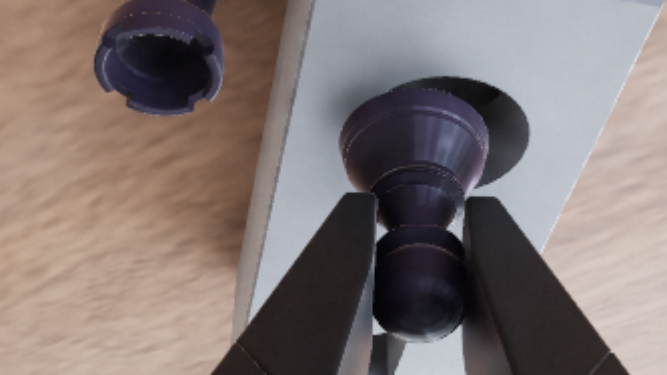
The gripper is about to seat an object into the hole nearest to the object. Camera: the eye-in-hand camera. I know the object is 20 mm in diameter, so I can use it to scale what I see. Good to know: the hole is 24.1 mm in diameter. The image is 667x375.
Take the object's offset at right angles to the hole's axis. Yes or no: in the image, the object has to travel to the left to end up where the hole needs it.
No
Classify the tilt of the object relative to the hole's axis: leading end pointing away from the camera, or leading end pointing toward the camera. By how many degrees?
Away, 4 degrees
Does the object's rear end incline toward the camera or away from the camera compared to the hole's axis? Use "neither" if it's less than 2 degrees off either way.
Toward
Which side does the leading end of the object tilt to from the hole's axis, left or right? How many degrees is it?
0 degrees
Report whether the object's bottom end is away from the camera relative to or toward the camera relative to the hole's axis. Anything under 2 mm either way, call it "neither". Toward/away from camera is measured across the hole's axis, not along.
Toward
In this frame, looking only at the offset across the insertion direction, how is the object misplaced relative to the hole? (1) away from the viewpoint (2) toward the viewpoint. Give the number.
2
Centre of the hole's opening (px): (442, 138)
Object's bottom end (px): (414, 142)
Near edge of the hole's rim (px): (440, 76)
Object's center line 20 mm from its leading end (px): (418, 257)
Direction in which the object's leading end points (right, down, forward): [-0.05, -0.73, 0.68]
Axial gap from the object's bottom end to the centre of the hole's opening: 3.7 mm
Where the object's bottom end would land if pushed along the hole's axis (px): (413, 122)
